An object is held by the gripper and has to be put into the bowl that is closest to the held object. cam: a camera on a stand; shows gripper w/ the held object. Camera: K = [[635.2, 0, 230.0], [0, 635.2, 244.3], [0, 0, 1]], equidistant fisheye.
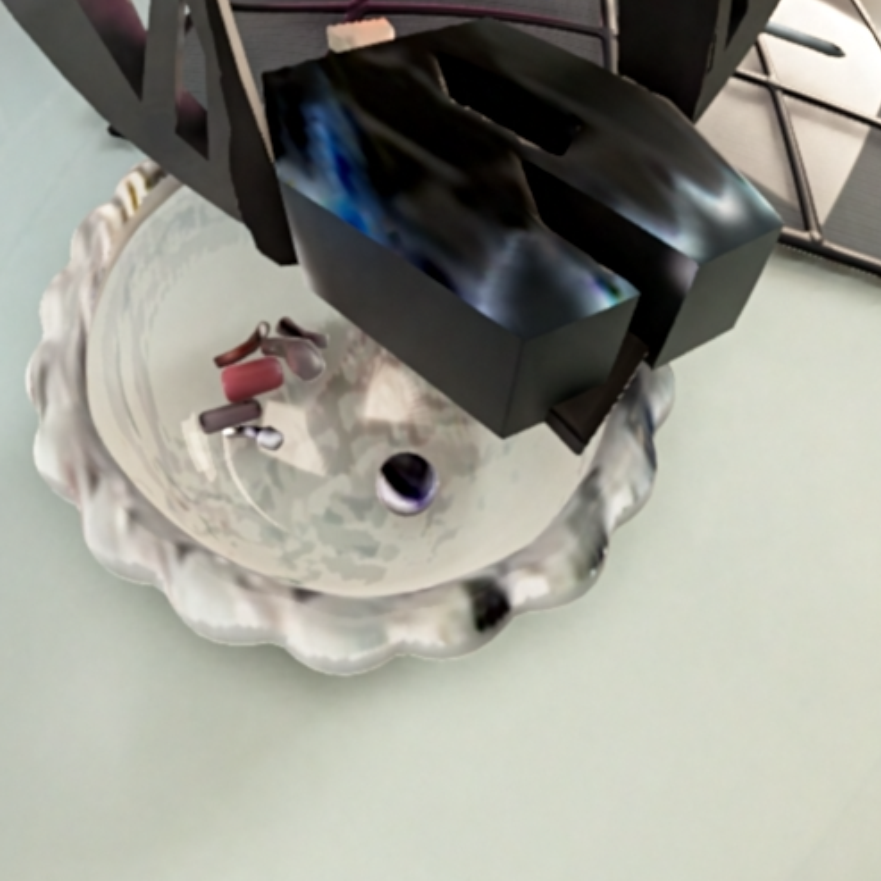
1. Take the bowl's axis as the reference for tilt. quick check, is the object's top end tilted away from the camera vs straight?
yes

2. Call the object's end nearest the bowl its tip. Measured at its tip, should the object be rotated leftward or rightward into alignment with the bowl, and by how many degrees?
Leftward, 3°

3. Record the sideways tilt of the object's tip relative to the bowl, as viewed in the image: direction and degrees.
Right, 3°

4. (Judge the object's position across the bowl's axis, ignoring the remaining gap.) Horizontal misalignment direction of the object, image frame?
right

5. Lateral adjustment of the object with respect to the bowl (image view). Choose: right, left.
Left

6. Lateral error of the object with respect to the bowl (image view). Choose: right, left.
Right
